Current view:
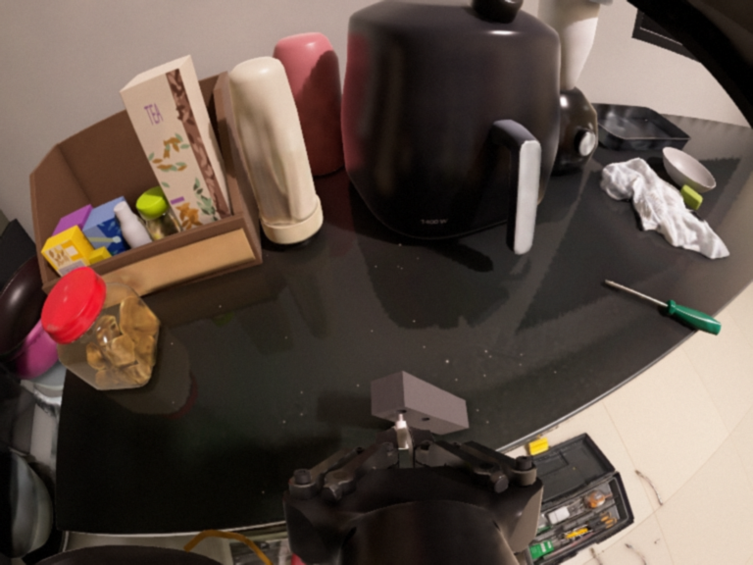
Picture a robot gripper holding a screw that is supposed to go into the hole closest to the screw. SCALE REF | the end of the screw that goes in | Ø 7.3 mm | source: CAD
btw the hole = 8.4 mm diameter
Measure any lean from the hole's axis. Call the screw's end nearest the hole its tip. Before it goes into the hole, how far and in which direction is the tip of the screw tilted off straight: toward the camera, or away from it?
9° toward the camera

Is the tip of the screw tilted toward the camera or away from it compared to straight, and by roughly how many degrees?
Toward the camera, 9°

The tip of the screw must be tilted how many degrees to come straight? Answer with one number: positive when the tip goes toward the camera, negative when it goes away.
-9°
